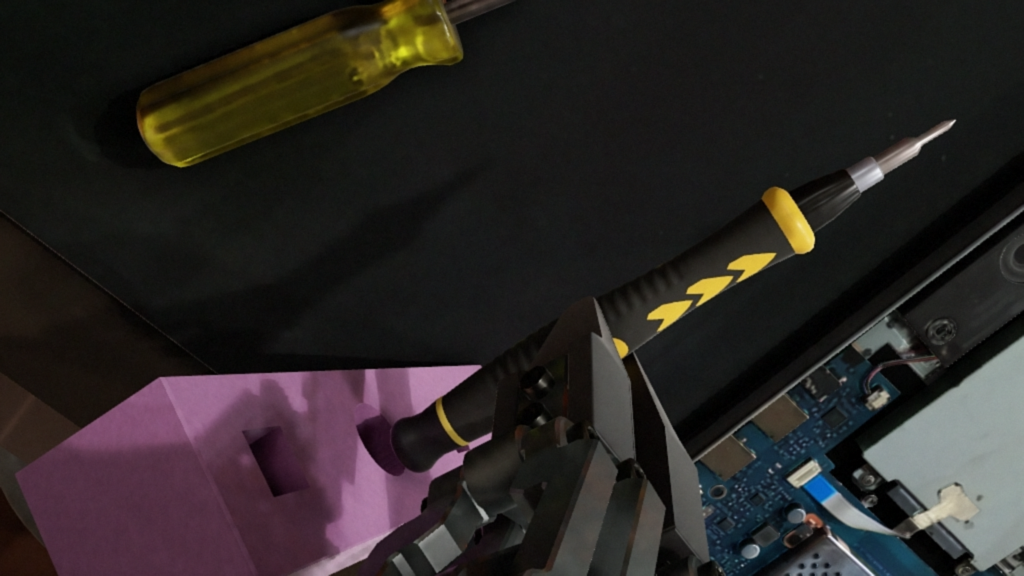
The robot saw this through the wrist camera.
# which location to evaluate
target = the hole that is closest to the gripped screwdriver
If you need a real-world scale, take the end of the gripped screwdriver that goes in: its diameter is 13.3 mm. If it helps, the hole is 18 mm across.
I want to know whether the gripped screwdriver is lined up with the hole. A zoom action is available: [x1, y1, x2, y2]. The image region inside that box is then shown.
[310, 330, 520, 540]
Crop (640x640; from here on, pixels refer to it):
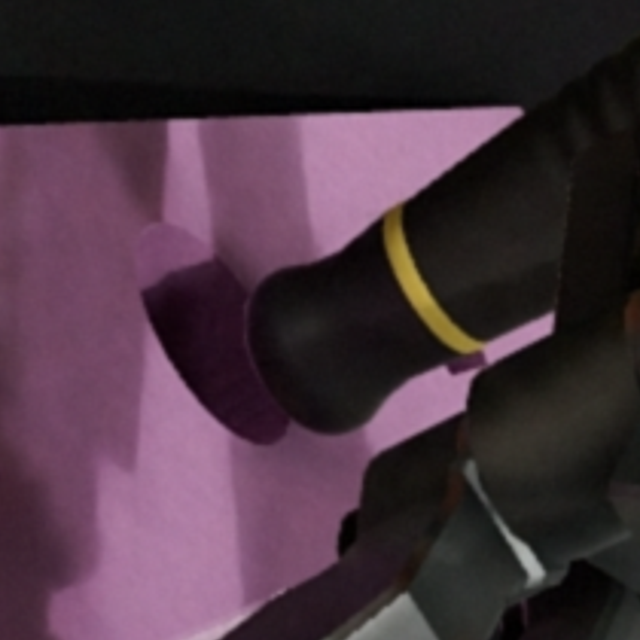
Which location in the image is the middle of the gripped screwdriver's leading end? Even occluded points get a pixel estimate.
(281, 370)
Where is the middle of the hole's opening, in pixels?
(214, 332)
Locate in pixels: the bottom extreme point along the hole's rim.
(278, 441)
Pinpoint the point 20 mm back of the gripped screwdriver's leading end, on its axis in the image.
(505, 236)
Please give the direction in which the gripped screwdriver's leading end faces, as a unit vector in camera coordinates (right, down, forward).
[-0.82, 0.52, 0.23]
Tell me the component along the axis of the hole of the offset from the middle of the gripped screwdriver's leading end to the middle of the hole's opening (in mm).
1.1 mm
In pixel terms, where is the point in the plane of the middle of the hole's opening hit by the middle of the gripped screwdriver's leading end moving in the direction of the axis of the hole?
(269, 378)
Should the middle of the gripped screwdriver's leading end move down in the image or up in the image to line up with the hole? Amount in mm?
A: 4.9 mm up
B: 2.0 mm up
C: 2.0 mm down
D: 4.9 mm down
A
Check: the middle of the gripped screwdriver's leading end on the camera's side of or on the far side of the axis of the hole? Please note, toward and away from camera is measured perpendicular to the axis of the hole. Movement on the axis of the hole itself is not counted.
Far side
